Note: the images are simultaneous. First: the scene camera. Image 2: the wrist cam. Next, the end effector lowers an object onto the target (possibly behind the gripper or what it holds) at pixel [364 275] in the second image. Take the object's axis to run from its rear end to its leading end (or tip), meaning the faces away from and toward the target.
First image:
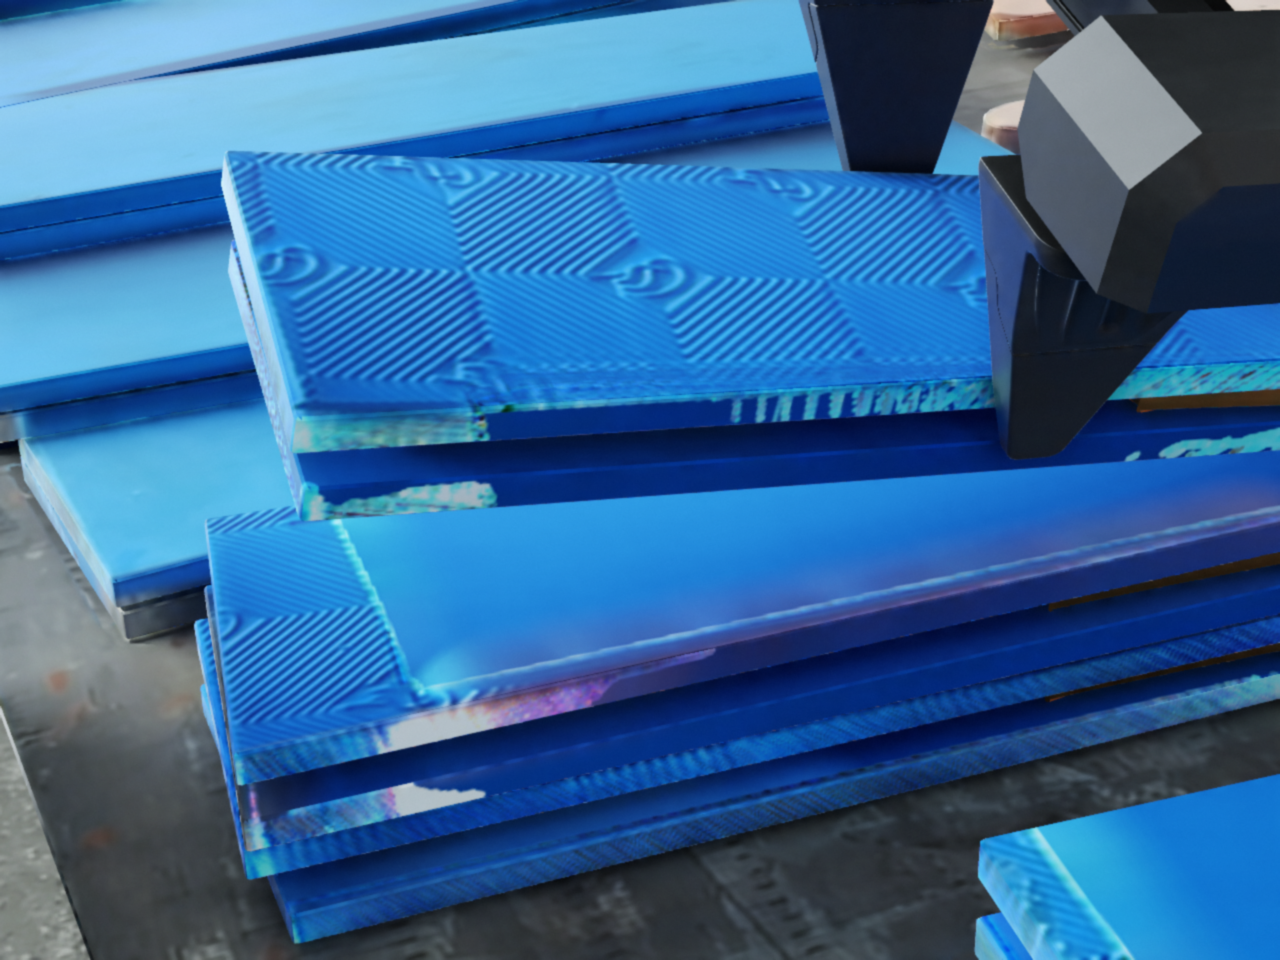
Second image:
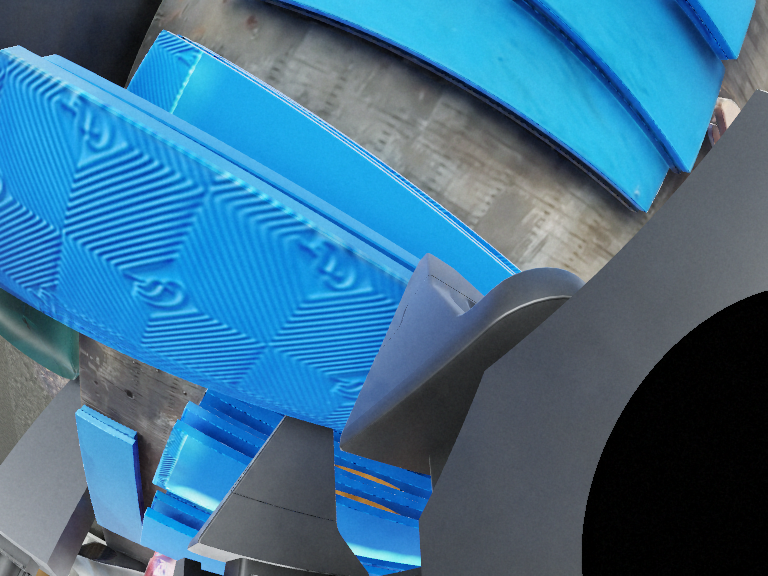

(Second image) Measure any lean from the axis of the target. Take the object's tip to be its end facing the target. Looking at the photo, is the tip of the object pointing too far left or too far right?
It's pointing too far left.
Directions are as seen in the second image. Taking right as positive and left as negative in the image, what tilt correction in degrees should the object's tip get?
3°
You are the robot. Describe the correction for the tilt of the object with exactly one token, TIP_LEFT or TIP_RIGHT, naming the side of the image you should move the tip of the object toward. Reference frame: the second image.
TIP_RIGHT
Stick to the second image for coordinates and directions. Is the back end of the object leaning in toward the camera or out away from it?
away
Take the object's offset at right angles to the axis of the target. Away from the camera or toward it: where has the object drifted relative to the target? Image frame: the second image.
Away from it
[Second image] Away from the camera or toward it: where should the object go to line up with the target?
Toward it
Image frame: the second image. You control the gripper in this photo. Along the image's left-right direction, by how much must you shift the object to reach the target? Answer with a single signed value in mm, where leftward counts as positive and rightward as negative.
+6 mm
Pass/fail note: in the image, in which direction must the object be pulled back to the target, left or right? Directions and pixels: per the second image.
Left
